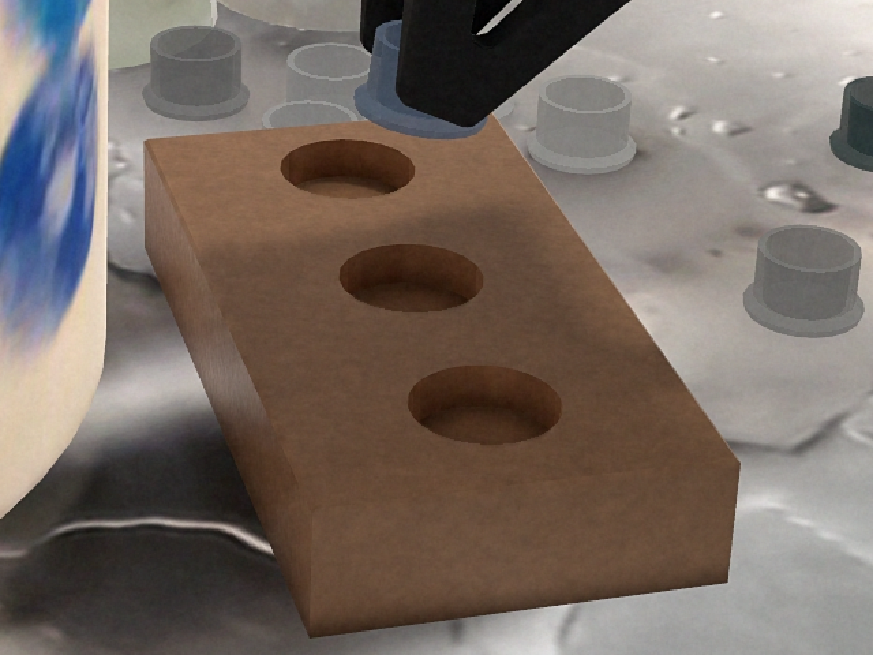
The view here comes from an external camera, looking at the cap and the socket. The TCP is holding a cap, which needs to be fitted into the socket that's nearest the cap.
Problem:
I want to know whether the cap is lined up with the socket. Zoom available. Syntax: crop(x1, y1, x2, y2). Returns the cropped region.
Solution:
crop(190, 10, 560, 380)
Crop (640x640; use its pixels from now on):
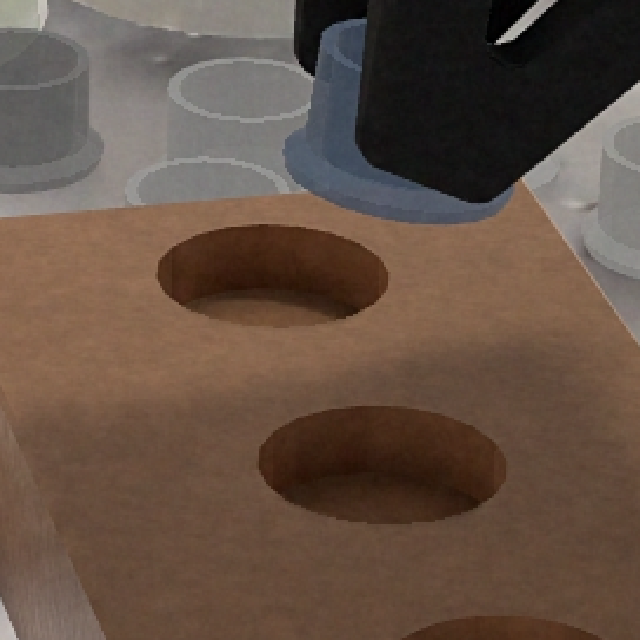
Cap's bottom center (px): [396, 179]
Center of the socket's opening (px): [382, 463]
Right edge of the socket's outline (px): [508, 468]
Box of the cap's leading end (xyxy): [281, 134, 511, 226]
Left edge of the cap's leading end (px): [280, 160]
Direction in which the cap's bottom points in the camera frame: [-0.17, 0.89, 0.42]
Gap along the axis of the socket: 30.3 mm
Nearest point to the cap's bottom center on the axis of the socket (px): [393, 186]
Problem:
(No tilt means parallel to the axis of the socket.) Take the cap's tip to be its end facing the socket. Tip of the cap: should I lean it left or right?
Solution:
Right.
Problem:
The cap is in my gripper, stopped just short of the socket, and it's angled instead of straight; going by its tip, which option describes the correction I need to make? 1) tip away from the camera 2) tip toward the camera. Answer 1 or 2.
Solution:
1
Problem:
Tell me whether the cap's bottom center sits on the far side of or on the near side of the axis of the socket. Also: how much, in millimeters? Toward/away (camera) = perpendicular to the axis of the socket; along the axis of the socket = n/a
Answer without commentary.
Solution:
Far side, 1.7 mm
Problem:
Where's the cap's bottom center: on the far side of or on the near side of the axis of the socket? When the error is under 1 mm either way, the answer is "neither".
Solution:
Far side
